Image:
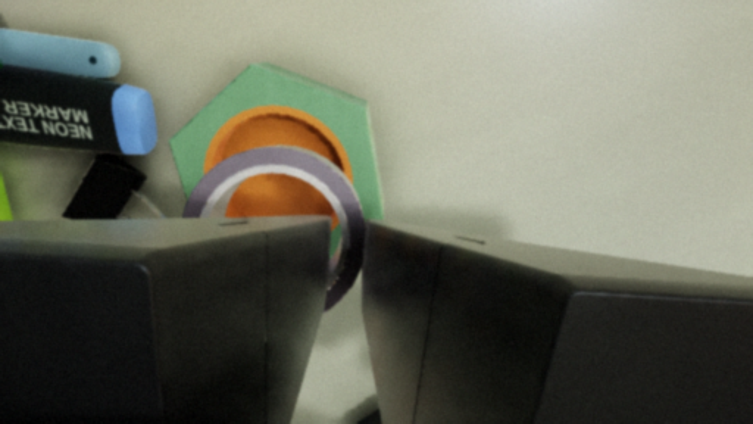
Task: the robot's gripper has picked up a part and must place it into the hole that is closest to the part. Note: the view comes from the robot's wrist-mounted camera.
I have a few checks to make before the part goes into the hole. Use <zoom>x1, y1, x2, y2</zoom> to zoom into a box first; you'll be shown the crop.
<zoom>110, 0, 490, 380</zoom>
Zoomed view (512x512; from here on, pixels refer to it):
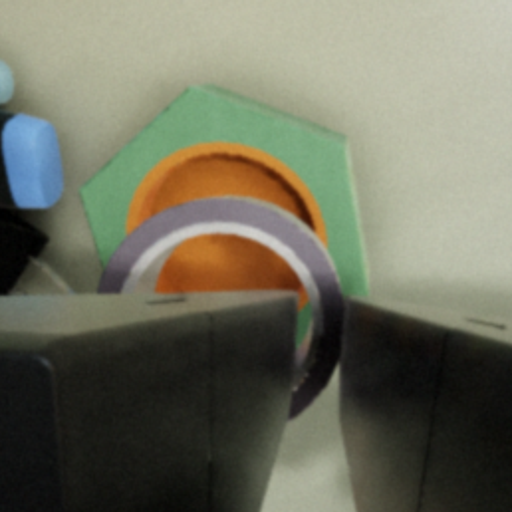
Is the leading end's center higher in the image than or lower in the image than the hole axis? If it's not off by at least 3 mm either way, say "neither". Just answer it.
neither
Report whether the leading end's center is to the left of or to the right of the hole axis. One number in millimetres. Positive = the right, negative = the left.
9.4
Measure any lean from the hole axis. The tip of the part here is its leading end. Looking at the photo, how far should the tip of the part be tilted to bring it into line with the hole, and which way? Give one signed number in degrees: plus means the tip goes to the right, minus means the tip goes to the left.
5°
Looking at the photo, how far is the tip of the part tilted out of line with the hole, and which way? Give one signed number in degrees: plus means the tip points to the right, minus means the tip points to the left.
-5°
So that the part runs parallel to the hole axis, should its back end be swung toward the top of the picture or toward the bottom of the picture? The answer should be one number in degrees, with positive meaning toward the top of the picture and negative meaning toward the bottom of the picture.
-10
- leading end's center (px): (234, 303)
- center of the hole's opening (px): (226, 244)
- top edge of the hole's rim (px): (220, 152)
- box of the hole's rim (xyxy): [137, 152, 316, 327]
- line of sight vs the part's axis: 13°
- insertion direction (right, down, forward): [0.02, -0.34, 0.94]
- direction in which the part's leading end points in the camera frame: [-0.07, -0.17, 0.98]
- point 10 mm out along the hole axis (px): (216, 257)
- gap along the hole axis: 37.5 mm
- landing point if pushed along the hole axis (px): (268, 243)
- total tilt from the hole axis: 11°
